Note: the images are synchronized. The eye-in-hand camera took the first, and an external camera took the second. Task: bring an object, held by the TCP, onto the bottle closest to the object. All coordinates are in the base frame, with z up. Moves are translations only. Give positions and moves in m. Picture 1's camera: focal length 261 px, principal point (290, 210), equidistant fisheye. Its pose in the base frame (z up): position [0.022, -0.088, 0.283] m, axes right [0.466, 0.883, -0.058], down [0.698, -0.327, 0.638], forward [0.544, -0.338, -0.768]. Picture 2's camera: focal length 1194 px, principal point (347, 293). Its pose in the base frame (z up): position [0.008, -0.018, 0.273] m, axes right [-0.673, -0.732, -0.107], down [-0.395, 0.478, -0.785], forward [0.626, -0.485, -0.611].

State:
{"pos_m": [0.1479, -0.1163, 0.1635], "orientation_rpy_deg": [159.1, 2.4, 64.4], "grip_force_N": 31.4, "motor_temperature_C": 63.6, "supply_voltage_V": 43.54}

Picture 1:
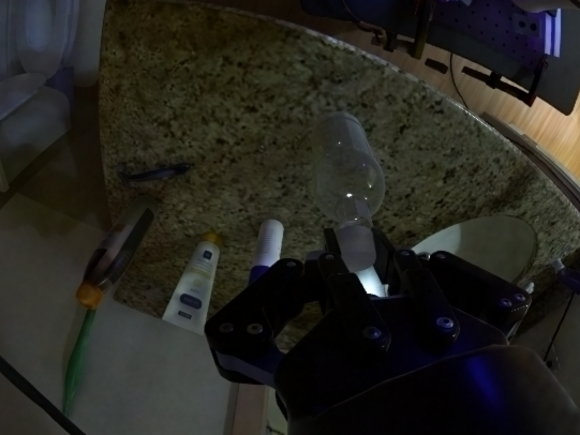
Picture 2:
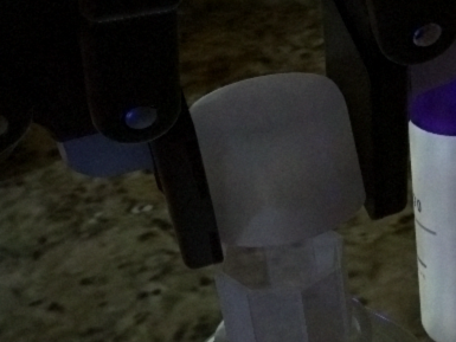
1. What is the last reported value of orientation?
[159.1, 2.4, 64.4]
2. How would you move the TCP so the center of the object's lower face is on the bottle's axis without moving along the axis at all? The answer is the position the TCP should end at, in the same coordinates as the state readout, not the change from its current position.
[0.1449, -0.1114, 0.1635]
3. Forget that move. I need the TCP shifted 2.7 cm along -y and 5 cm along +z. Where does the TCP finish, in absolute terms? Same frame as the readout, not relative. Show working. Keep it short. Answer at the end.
Now at [0.1479, -0.1163, 0.1635]
Move by [0.0000, -0.0270, 0.0500]
x: 0.1479 + 0.0000 = 0.1479
y: -0.1163 - 0.0270 = -0.1433
z: 0.1635 + 0.0500 = 0.2135
Answer: [0.1479, -0.1433, 0.2135]
